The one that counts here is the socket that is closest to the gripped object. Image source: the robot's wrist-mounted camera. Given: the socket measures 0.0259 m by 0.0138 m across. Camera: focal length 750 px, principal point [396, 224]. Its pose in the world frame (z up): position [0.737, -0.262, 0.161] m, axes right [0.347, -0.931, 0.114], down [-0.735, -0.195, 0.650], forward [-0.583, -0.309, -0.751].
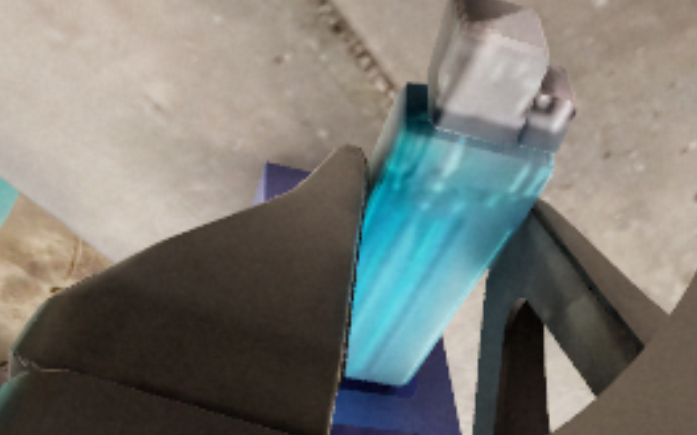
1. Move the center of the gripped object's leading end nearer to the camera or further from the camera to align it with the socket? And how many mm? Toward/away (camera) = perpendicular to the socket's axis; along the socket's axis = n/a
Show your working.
Leading end at [351, 359], socket at [357, 364]
Gap along the axis ≈ 1.1 mm
Pushed straight in, it lands at [350, 362]
Its miss has a component of 1.9 px nearer to the camera
Scale that way ≈ 3.61 px/mm
Offset = 1.9 / 3.61 = 0.5 mm
Final answer: Further, 0.5 mm
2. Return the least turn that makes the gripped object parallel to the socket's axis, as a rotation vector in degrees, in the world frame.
[0, 8, -4]
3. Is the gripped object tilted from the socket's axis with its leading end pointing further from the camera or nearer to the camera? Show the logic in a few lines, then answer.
If it were straight, the gripped object would be seen about 44° from end-on
It's seen about 35° from end-on
Its tail end leans 44 - 35 = 9° nearer to the camera, so its leading end points further from the camera
Final answer: Further
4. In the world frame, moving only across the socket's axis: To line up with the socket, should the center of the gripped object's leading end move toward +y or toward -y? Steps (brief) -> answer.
Move to the right ≈ 1.6 mm, along [0.00, -0.91, 0.42]
Move further from the camera ≈ 0.5 mm, along [0.00, -0.42, -0.91]
y: 1.6 × -0.91 + 0.5 × -0.42 = -1.7 mm
Final answer: -y
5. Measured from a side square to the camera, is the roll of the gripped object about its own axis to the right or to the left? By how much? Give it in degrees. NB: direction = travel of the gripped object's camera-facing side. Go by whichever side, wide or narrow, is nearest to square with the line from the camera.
Right, 21°
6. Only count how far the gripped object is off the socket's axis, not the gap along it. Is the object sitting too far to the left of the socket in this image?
Yes
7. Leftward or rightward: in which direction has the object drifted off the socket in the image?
Leftward
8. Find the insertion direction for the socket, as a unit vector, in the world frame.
[-1.00, 0.00, 0.00]
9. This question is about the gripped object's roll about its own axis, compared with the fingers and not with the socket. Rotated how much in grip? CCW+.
+9°
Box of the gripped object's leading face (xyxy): [295, 333, 405, 389]
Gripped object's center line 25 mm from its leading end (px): [387, 286]
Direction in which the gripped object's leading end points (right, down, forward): [-0.30, 0.65, 0.70]
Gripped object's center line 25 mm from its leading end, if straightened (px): [394, 274]
